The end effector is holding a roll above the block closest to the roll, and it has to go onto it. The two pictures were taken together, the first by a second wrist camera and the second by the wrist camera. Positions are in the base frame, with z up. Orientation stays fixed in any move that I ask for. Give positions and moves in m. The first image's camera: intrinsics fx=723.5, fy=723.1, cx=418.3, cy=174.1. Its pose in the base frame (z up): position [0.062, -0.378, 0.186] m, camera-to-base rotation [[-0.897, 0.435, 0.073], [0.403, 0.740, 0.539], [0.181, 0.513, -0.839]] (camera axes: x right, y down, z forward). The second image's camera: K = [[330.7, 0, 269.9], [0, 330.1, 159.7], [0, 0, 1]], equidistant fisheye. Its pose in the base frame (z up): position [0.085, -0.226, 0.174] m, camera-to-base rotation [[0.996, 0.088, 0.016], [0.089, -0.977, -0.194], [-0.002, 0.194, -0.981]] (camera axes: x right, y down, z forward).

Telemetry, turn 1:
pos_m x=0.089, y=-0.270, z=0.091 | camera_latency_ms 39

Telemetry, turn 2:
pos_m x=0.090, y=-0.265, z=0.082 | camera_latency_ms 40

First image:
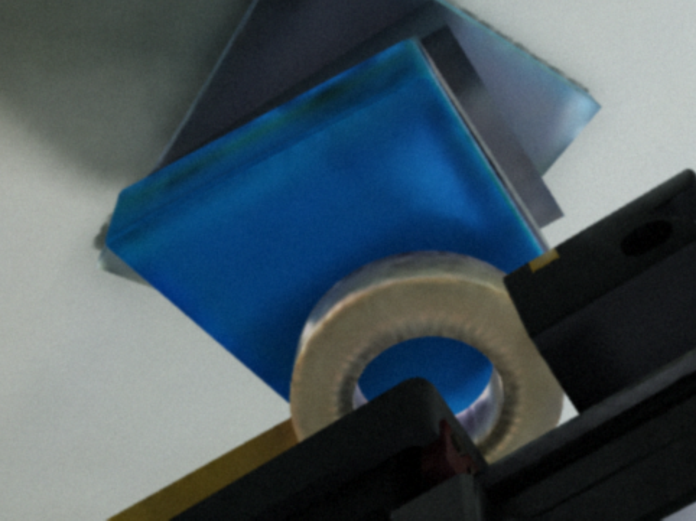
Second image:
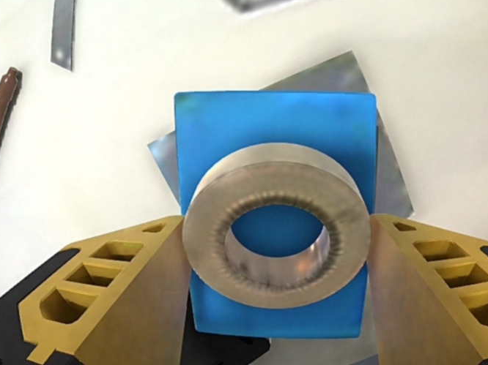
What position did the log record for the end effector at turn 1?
x=0.089, y=-0.270, z=0.091

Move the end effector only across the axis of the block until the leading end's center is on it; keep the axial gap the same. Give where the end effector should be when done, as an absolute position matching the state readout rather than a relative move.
x=0.092, y=-0.274, z=0.082
